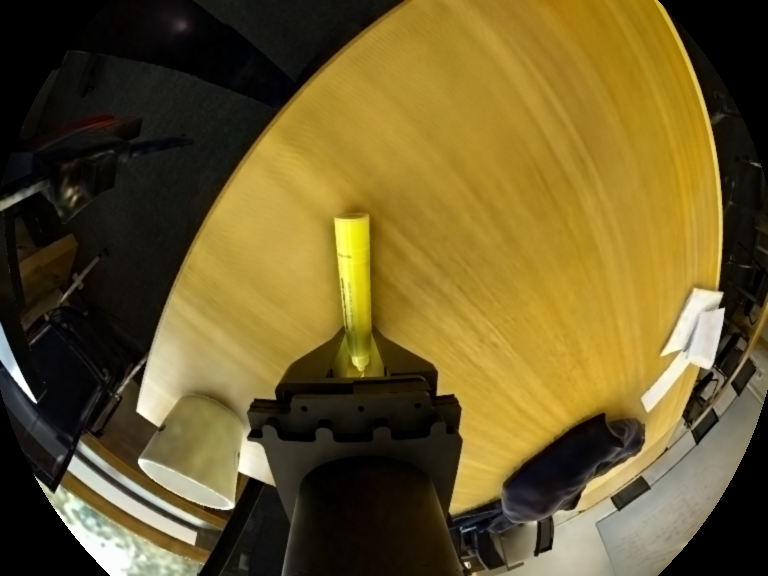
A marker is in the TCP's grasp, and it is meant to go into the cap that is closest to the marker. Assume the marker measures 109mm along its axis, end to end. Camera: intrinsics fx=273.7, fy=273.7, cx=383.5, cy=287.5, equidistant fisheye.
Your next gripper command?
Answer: Shift the marker 6.4 mm left. Then guide it straight in.
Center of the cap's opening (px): (352, 372)
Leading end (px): (361, 370)
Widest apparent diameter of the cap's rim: 18 px
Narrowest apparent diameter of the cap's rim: 12 px
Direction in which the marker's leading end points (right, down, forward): [0.01, 0.89, 0.45]
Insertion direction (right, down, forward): [0.01, 0.89, 0.46]
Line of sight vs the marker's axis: 46°
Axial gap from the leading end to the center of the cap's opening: 0.7 mm
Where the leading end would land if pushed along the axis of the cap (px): (361, 371)
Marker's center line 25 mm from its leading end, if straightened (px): (359, 343)
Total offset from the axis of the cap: 6.4 mm
